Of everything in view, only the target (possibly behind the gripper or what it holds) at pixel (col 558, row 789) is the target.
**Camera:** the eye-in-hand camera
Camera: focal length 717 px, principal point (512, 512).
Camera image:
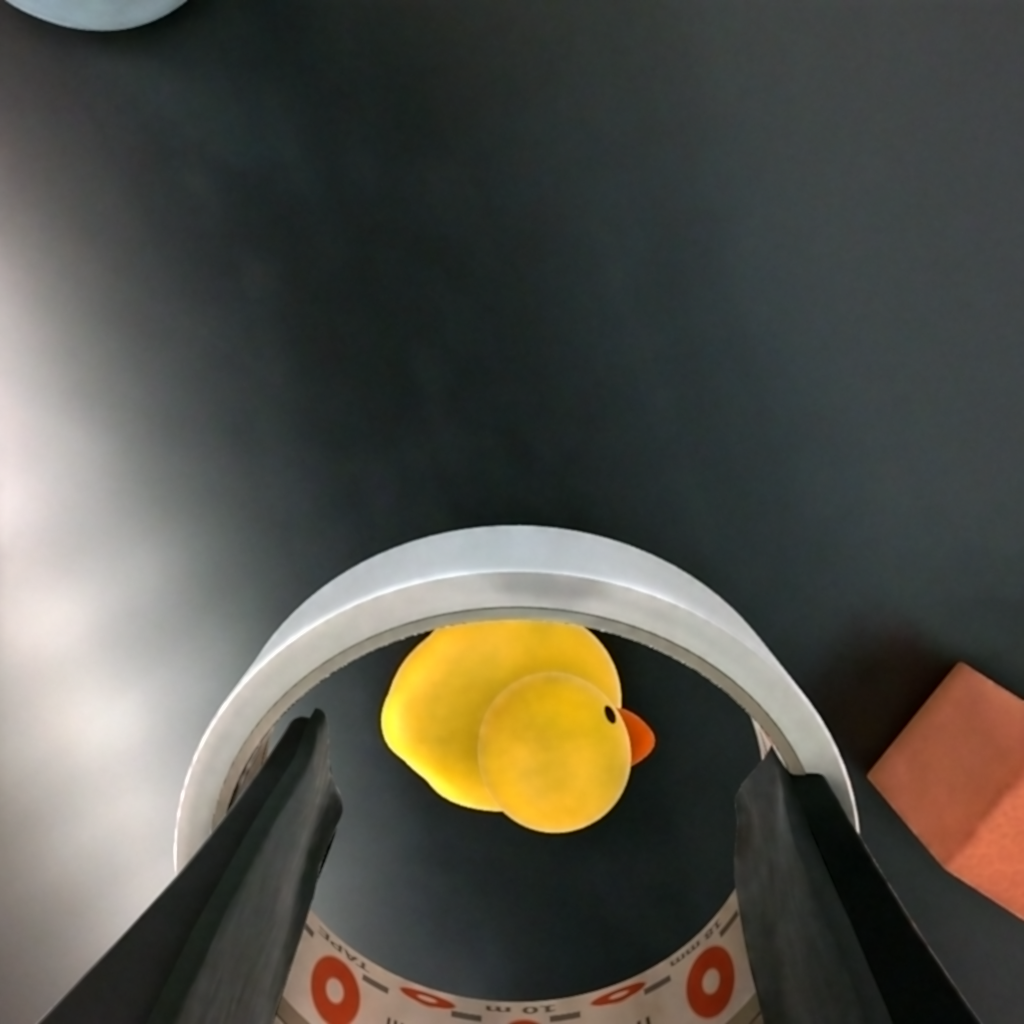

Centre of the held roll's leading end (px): (516, 803)
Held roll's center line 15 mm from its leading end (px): (518, 876)
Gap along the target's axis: 11 mm
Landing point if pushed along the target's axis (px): (515, 766)
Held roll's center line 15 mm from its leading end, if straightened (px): (518, 867)
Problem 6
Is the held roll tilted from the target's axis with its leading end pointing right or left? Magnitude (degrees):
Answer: Right, 1°
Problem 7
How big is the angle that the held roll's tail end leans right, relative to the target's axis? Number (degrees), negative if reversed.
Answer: -1
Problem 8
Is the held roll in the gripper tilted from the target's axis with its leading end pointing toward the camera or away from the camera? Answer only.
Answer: Toward
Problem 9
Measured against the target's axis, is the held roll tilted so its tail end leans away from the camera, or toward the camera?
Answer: Away
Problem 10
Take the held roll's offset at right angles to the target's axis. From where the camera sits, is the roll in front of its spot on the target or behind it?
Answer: in front
